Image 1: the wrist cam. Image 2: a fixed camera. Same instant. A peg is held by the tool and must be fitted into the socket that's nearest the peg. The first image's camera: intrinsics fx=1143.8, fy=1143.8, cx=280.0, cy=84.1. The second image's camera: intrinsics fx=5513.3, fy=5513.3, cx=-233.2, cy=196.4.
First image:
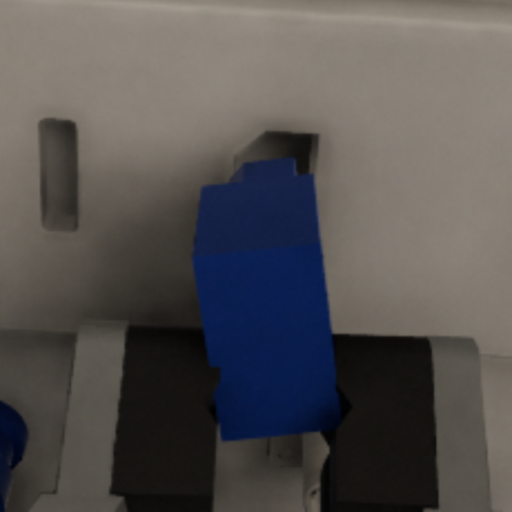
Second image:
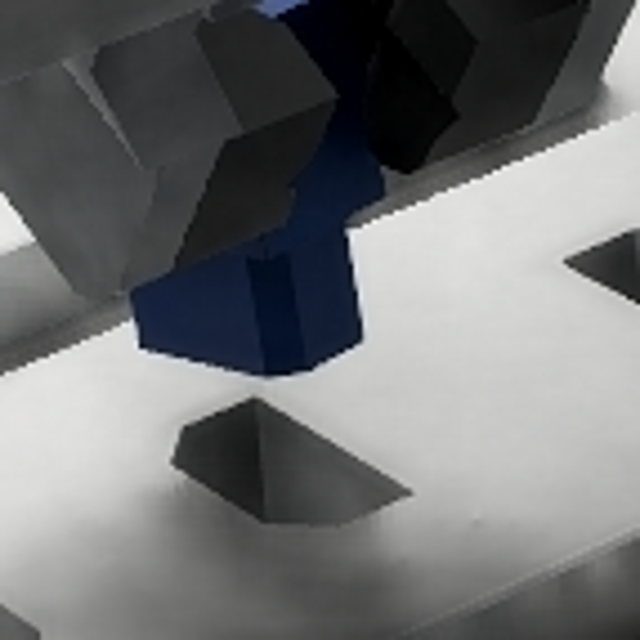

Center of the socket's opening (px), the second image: [276, 467]
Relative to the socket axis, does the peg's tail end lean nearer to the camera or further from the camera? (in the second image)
Further
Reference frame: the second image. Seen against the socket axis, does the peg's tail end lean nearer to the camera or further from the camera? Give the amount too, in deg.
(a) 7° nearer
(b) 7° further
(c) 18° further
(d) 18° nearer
b
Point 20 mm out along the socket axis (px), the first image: [271, 294]
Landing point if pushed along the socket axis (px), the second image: [251, 459]
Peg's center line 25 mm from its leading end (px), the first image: [269, 338]
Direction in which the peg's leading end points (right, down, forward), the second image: [0.18, 0.92, 0.34]
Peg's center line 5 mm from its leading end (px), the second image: [230, 276]
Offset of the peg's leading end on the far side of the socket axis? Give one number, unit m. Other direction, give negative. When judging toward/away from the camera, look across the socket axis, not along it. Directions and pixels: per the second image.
0.0014
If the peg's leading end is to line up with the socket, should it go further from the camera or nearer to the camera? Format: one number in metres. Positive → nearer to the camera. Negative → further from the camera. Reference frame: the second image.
0.0014
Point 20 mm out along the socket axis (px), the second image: [255, 216]
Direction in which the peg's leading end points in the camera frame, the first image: [-0.01, -0.33, 0.94]
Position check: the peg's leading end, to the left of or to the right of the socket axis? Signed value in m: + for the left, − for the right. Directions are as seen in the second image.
0.0017
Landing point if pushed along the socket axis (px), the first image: [269, 181]
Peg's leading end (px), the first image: [268, 224]
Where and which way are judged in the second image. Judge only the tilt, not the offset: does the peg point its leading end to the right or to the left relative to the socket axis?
Right
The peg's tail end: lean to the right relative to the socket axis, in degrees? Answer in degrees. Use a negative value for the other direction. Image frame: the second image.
-4
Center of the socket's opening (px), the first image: [273, 196]
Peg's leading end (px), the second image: [241, 342]
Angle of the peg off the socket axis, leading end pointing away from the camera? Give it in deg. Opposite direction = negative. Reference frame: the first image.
8
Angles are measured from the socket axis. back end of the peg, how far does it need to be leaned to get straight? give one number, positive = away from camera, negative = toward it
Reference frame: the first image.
+8°
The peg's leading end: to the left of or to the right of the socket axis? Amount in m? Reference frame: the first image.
Left, 0.0005 m
